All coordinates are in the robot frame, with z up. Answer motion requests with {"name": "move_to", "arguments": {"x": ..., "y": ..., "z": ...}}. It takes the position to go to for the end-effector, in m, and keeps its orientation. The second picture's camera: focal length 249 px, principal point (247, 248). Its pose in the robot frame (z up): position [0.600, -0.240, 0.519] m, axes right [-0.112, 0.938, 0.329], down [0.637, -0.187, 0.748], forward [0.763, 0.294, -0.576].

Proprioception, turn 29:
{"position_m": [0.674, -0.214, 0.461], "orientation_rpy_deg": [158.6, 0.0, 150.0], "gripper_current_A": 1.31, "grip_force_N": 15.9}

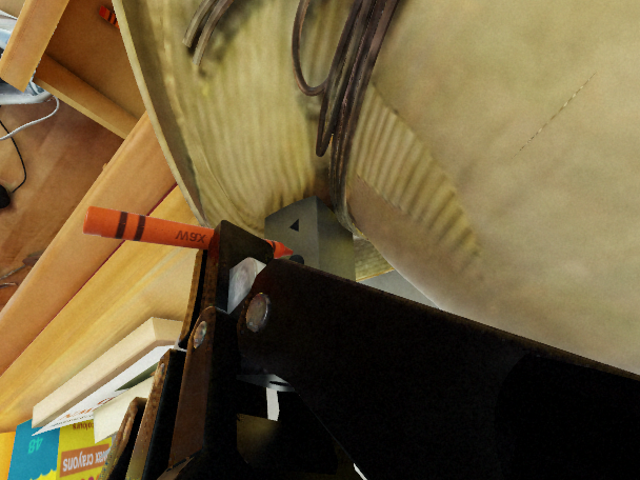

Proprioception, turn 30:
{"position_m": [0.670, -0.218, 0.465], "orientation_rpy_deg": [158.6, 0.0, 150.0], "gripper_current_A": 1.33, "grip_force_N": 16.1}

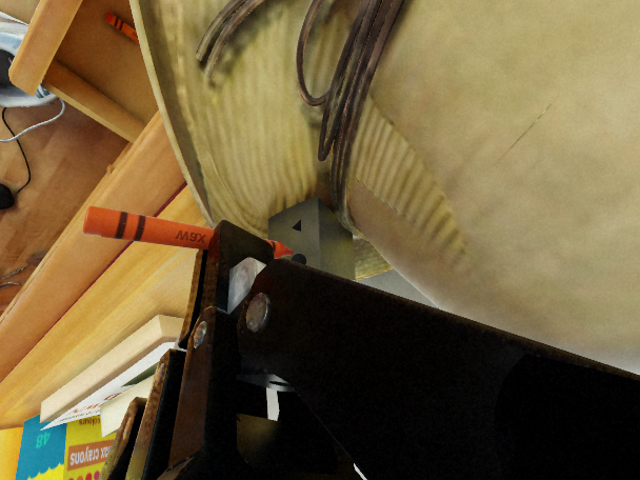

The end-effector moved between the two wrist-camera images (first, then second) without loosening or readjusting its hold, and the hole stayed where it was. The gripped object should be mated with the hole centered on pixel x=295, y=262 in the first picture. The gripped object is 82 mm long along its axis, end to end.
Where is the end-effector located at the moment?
[0.670, -0.218, 0.465]
